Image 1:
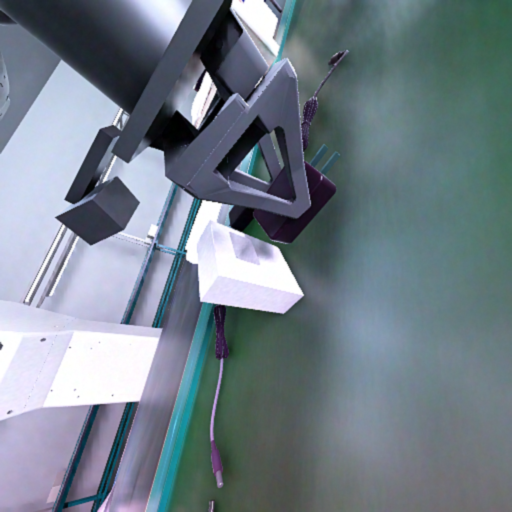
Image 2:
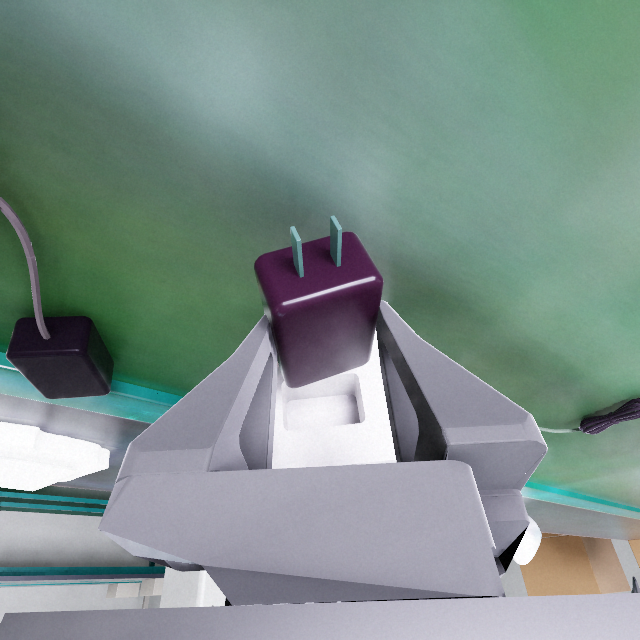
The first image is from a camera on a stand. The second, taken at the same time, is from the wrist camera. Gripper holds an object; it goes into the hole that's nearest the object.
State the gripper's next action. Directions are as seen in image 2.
Turn the object 14° clockwise, as seen from its rear end. Move the object 10.5 mm toward the camera. Then guide it straight in.
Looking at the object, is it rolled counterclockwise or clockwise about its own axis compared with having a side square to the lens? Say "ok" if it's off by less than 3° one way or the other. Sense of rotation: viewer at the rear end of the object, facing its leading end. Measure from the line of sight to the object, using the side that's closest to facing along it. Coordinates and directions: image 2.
counterclockwise
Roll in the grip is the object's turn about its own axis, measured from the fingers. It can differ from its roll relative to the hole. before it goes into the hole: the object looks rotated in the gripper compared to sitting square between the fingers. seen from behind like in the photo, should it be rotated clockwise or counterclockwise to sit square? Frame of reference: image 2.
clockwise
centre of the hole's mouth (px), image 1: (244, 247)
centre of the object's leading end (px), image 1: (270, 230)
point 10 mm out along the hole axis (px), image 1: (249, 240)
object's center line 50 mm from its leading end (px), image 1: (307, 181)
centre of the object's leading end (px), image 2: (320, 354)
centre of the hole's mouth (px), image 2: (322, 400)
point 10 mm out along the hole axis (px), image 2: (321, 392)
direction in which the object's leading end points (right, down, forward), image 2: [0.02, 0.56, 0.83]
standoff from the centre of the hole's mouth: 27.4 mm
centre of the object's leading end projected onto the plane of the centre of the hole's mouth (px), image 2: (322, 381)
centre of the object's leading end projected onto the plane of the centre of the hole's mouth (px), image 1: (253, 251)
